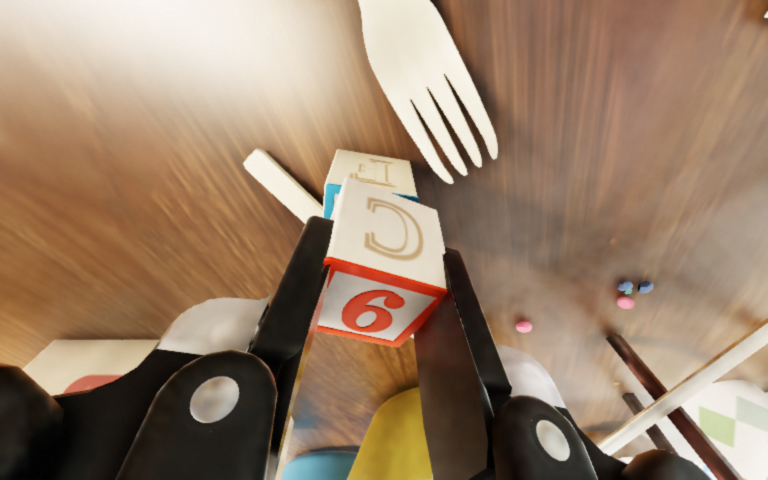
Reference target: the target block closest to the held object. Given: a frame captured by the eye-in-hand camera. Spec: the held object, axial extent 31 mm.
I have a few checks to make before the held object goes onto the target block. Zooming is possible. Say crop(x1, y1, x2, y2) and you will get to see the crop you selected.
crop(220, 120, 460, 360)
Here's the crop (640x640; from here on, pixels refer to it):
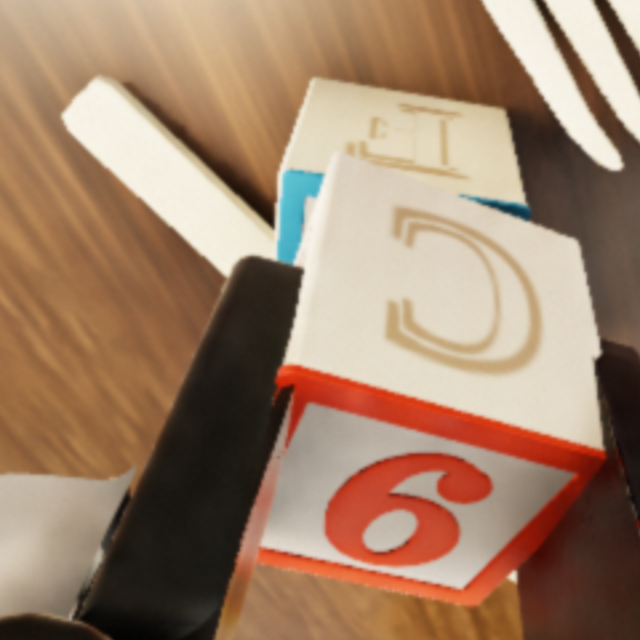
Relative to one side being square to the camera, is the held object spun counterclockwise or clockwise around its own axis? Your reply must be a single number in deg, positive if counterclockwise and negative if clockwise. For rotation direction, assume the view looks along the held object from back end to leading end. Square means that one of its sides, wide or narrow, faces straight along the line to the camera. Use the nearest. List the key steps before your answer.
Across its leading end, its midline runs from (298, 250) to (520, 325)
Square to the camera, that would run from (294, 277) to (531, 301)
So it's rolled about 17° clockwise
=> -17
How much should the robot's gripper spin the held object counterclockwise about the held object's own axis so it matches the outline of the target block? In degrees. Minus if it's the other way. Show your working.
Across its leading end, its midline runs from (298, 250) to (520, 325)
Matched to the target block, that would run from (294, 271) to (529, 307)
So it's rolled about 13° clockwise
=> 13
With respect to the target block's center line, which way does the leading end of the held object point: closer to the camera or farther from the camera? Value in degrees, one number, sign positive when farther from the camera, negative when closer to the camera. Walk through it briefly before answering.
If it were straight, the held object would be seen about 34° from end-on
It's seen about 41° from end-on
Its back end leans 41 - 34 = 7° farther from the camera, so its leading end points closer to the camera
=> -7
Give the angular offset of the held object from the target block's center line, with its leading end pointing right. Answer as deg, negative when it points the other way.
2
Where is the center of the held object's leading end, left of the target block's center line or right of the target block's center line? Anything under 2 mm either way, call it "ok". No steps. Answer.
right
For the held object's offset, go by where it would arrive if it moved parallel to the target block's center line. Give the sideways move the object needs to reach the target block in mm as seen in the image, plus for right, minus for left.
-2.9 mm
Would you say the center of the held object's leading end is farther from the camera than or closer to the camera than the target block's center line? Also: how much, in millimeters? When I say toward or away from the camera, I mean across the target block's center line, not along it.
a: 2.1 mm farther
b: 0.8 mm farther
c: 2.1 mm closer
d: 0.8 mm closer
c
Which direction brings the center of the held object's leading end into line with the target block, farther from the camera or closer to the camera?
farther
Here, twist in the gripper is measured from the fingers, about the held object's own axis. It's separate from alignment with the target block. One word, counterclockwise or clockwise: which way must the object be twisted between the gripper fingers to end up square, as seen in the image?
counterclockwise
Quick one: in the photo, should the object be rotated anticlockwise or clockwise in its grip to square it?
It should be rotated anticlockwise in its grip.
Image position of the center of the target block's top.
(389, 291)
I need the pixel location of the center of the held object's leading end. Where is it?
(413, 289)
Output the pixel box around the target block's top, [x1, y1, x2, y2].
[266, 168, 533, 390]
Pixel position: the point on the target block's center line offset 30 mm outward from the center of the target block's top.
(373, 477)
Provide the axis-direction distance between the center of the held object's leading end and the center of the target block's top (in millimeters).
2.3
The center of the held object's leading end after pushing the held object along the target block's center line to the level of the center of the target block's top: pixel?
(414, 278)
